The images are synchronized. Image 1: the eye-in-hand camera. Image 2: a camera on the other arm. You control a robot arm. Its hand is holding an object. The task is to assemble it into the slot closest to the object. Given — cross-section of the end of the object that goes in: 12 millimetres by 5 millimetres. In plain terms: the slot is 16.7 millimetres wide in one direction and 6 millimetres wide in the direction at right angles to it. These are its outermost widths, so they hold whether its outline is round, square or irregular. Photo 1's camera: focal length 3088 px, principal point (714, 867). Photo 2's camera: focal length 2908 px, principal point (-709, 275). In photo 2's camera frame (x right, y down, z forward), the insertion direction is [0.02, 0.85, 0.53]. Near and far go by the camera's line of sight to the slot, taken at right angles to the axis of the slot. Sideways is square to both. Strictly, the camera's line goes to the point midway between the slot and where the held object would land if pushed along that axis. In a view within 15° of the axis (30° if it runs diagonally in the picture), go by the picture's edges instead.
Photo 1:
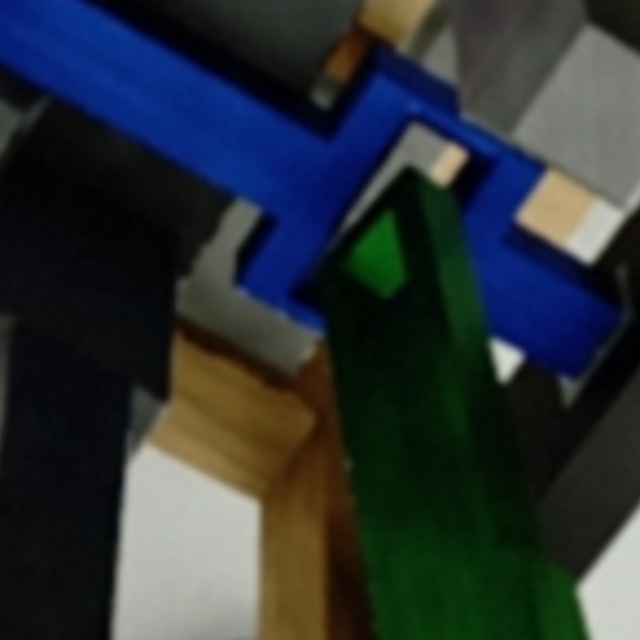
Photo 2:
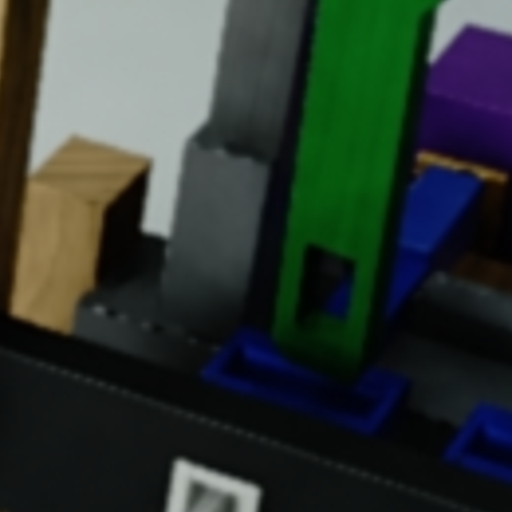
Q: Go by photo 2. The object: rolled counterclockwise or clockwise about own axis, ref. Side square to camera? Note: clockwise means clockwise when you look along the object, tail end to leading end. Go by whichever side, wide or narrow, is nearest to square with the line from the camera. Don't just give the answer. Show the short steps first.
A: Across its leading end, its midline runs from (283, 356) to (359, 387)
Square to the camera, that would run from (278, 365) to (364, 378)
So it's rolled about 23° clockwise
=> Clockwise

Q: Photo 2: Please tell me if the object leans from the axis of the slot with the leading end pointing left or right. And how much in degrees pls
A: Right, 2 degrees

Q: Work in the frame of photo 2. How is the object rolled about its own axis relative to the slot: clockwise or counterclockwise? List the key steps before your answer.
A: Across its leading end, its midline runs from (283, 356) to (359, 387)
Matched to the slot, that would run from (281, 359) to (361, 384)
So it's rolled about 7° clockwise
=> Clockwise

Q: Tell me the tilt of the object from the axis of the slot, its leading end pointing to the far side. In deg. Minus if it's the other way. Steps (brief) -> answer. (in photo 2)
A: If it were straight, the object would be seen about 58° from end-on
It's seen about 52° from end-on
Its tail end leans 58 - 52 = 6° to the near side, so its leading end points to the far side
=> +6

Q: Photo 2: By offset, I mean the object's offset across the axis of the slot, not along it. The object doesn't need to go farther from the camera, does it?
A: No, it doesn't.
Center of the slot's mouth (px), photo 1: (390, 230)
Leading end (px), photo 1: (380, 209)
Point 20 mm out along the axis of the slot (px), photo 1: (397, 350)
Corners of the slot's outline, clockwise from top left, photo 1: (411, 119), (488, 164), (370, 336), (294, 294)
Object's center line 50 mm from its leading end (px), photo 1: (457, 579)
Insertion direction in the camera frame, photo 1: [-0.11, -0.61, 0.78]
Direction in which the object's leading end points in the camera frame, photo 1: [-0.18, -0.65, 0.74]
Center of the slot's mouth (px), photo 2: (302, 380)
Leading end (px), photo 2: (321, 371)
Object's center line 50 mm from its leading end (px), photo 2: (374, 29)
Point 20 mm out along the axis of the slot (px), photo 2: (329, 243)
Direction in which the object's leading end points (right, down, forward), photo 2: [0.09, 0.80, 0.59]
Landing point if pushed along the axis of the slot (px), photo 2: (319, 377)
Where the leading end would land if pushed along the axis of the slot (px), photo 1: (379, 204)
